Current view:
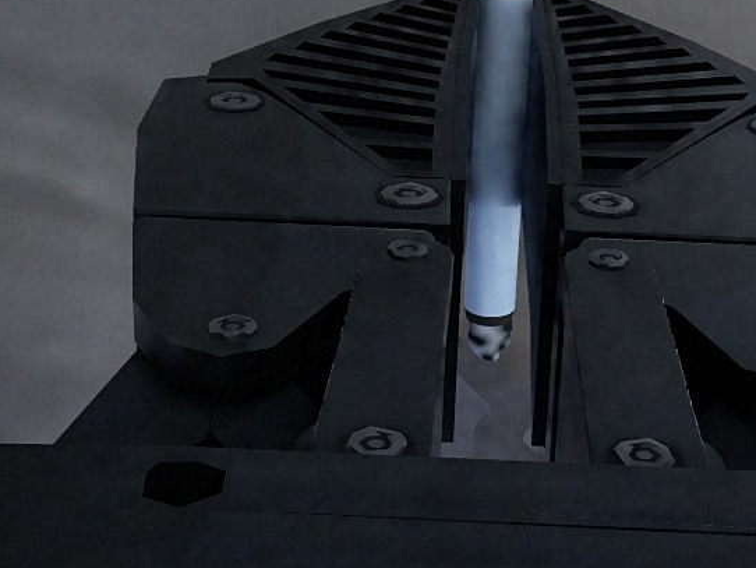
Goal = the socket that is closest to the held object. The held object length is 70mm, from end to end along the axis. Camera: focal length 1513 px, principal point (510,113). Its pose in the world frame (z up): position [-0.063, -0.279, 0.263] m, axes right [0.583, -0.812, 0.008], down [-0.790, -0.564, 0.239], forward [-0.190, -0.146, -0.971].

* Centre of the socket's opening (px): (565,439)
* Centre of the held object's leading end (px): (486,357)
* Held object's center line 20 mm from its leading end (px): (494,215)
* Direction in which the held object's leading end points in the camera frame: [-0.05, 0.95, 0.31]
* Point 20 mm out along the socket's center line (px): (575,287)
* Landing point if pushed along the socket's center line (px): (484,394)
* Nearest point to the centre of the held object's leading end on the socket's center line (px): (568,399)
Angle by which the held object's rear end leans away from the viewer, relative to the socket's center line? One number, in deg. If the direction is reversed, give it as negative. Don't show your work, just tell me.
-4
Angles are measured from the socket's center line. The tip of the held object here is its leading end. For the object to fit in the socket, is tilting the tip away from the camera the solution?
No
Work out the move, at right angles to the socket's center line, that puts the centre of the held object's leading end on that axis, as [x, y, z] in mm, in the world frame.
[5.5, -8.5, 12.1]
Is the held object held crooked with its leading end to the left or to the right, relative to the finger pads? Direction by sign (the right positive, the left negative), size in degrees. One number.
0
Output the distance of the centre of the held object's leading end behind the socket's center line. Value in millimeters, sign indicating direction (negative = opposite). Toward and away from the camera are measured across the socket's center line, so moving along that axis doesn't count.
11.7
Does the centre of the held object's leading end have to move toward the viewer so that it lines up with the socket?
Yes
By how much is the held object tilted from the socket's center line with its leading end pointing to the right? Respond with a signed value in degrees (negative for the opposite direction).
0
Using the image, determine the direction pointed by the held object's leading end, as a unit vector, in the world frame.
[-0.84, -0.54, -0.07]
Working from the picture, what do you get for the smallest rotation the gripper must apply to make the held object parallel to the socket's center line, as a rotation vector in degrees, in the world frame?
[-2, 4, 0]
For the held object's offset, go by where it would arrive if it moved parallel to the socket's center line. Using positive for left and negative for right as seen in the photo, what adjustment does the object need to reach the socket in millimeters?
-10.6 mm
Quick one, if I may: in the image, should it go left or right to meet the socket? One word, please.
right
